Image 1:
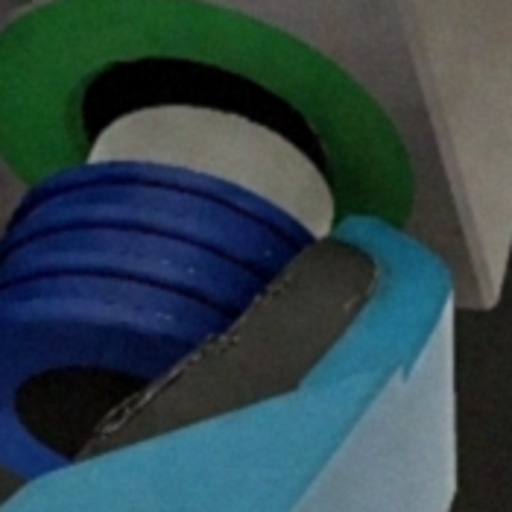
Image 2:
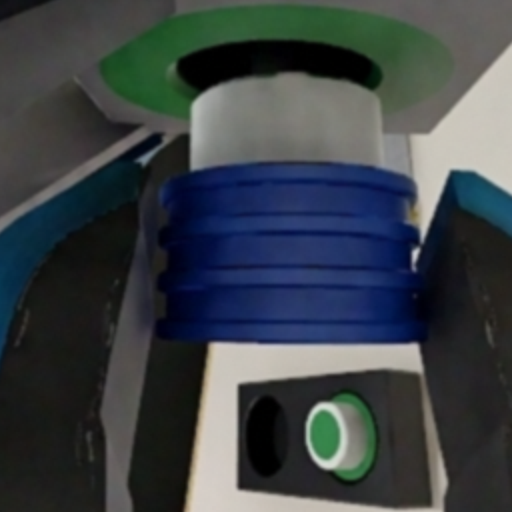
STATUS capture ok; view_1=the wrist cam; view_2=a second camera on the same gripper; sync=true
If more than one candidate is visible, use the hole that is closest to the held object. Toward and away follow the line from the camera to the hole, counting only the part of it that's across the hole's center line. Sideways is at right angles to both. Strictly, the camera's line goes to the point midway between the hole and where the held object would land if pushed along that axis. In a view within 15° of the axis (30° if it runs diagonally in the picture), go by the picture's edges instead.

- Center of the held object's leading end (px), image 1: (216,185)
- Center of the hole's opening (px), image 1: (200,151)
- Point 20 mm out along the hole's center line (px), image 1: (152,266)
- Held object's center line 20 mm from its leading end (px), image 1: (170,299)
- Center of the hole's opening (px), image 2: (271,80)
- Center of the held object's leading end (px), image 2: (284,104)
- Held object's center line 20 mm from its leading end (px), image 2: (286,219)
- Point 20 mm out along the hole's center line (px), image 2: (271,197)
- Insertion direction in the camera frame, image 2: [0.02, -0.97, 0.23]
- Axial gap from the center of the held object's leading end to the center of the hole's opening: 3.2 mm
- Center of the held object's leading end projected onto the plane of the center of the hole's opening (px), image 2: (284,86)
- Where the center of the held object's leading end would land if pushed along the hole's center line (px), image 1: (223,167)
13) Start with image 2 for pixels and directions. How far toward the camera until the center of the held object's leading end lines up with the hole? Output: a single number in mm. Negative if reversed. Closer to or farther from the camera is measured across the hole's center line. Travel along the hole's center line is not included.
3.2
